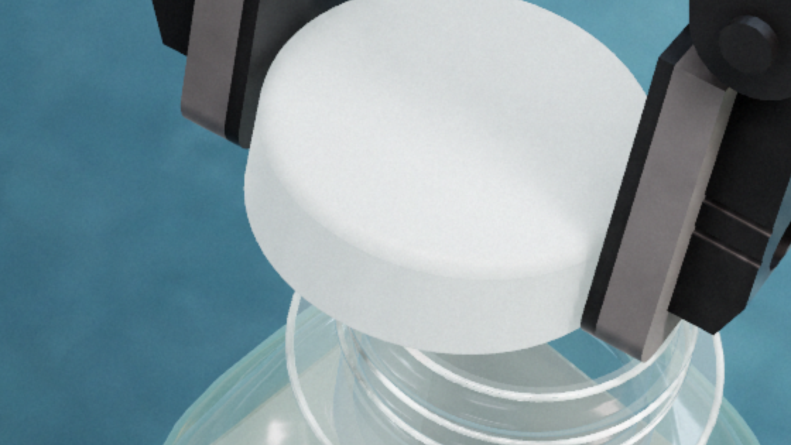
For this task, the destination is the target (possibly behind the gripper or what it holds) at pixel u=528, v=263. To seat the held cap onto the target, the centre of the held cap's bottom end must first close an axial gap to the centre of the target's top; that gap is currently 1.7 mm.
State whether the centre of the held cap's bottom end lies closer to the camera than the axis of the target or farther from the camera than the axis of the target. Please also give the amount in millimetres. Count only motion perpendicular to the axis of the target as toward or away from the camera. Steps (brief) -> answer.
Lower end at [446, 202], target at [528, 263]
Gap along the axis ≈ 1.7 mm
Pushed straight on, it lands at [444, 213]
Its miss has a component of 32.7 px farther from the camera
Scale that way ≈ 8.02 px/mm
Offset = 32.7 / 8.02 = 4.1 mm
Answer: 4.1 mm farther
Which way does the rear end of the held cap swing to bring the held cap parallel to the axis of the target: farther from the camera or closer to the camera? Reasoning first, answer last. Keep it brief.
If it were straight, the held cap would be seen about 40° from end-on
It's seen about 44° from end-on
Its rear end leans 44 - 40 = 4° farther from the camera, so its lower end points closer to the camera
Answer: closer
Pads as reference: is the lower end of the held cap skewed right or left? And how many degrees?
0°
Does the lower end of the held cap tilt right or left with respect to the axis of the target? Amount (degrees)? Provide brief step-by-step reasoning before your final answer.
Lower end at [446, 202]
10 mm back along its center line: [462, 130]
If it were straight, that would be at [459, 136]
The difference has a component of 1.9 px right
At about 10.59 px/mm, that's 1.9 / 10.59 = 0.2 mm
Its rear end leans asin(0.2 / 10) = 1° that way, so its lower end points left
Answer: 1° left
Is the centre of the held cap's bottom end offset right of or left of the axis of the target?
left
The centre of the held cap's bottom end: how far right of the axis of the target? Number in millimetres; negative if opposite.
-8.9
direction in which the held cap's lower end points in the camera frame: [-0.24, 0.73, 0.64]
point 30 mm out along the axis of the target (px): [574, 58]
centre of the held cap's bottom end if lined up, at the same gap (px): [530, 252]
